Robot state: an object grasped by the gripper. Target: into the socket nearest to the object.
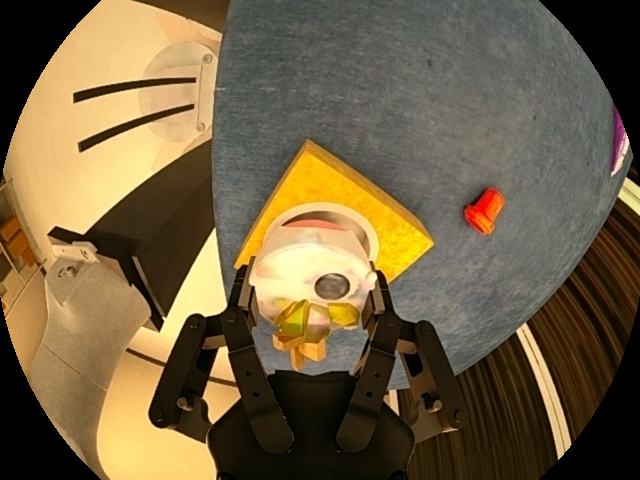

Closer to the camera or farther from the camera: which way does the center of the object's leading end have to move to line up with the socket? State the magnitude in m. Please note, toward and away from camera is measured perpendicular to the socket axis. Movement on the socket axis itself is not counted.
farther, 0.005 m

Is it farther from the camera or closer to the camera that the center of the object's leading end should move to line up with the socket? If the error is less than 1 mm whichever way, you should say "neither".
farther

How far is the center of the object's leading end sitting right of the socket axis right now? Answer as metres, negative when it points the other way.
-0.006

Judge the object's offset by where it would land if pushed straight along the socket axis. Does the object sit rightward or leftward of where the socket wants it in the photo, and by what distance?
Leftward, 6 mm

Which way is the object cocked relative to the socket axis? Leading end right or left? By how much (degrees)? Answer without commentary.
left, 1°

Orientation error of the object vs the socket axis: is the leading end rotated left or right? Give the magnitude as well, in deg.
left, 1°

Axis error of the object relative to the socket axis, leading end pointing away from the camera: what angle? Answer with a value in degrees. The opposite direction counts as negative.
4

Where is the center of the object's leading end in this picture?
(311, 264)

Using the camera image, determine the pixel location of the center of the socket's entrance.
(320, 254)

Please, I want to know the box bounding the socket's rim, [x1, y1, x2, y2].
[270, 210, 370, 286]

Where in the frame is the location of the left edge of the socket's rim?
(271, 253)

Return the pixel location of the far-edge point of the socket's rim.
(319, 286)

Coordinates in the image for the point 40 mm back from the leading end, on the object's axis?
(311, 314)

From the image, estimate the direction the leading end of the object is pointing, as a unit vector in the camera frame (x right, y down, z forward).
[-0.03, -0.55, 0.83]

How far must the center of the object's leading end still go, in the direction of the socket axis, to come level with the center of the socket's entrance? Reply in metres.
0.017 m

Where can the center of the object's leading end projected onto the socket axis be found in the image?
(320, 270)
